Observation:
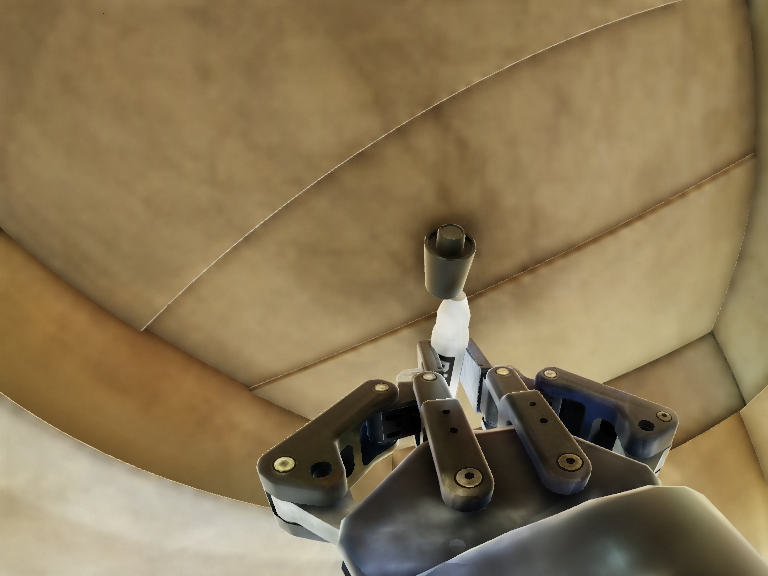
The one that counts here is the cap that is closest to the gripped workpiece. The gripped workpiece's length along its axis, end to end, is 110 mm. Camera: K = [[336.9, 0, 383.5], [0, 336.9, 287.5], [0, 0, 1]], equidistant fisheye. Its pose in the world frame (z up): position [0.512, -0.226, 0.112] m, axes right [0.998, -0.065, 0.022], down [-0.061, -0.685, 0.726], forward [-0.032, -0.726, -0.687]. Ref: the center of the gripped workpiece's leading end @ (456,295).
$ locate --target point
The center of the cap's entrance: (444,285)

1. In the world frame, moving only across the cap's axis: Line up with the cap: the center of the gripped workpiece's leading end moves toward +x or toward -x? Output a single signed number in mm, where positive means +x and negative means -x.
-5
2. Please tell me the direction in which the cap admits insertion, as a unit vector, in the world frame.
[0.04, 1.00, 0.01]
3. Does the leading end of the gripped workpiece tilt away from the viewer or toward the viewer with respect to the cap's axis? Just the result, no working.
Away
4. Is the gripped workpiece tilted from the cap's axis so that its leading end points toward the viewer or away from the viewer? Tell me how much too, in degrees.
10° away
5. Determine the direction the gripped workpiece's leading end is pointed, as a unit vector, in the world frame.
[0.05, 0.98, -0.17]
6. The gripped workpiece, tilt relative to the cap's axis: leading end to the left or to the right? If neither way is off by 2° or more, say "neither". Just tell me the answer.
Left
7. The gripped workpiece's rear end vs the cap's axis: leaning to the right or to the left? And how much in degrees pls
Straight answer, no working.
2° right
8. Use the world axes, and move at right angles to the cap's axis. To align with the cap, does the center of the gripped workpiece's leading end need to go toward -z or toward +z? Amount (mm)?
2 mm -z
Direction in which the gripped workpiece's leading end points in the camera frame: [-0.02, -0.80, -0.60]
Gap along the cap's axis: 4 mm
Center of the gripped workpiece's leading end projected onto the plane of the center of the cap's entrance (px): (457,288)
